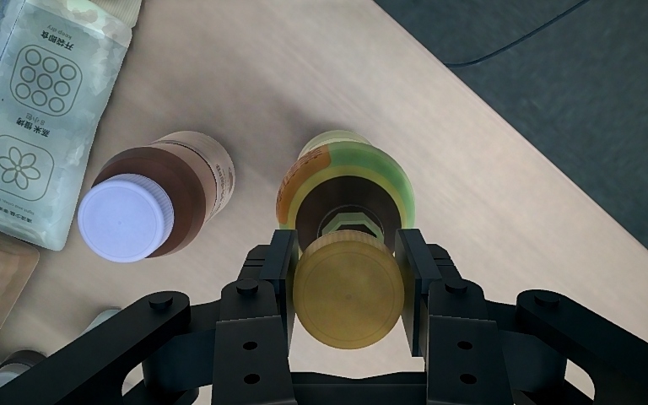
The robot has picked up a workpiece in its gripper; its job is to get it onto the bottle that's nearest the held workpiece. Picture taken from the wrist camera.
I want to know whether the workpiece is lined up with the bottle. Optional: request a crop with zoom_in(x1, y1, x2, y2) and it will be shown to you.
zoom_in(230, 150, 450, 370)
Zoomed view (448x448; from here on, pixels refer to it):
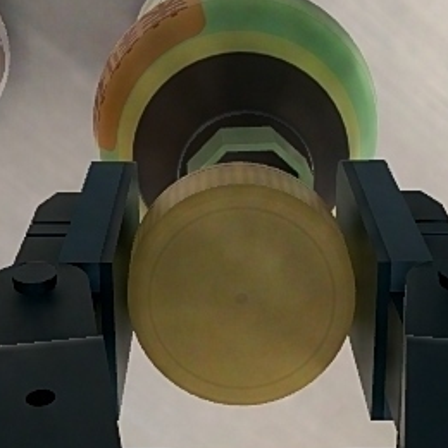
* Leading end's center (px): (238, 266)
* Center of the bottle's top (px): (250, 203)
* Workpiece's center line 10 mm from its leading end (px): (240, 285)
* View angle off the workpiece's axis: 15°
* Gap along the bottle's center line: 51.0 mm
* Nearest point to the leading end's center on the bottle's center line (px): (273, 312)
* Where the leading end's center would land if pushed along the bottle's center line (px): (224, 168)

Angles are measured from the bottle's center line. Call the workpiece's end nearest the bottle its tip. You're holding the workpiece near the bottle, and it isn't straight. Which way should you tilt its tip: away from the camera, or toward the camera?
toward

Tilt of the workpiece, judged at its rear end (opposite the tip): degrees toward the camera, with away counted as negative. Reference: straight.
8°

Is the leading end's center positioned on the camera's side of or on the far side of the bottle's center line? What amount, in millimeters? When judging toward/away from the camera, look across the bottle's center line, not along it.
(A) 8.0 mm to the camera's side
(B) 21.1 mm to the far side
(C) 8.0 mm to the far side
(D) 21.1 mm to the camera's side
A

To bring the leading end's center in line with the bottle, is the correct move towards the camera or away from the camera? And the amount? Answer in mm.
8.0 mm away

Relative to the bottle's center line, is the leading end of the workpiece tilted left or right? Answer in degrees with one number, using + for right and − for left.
0
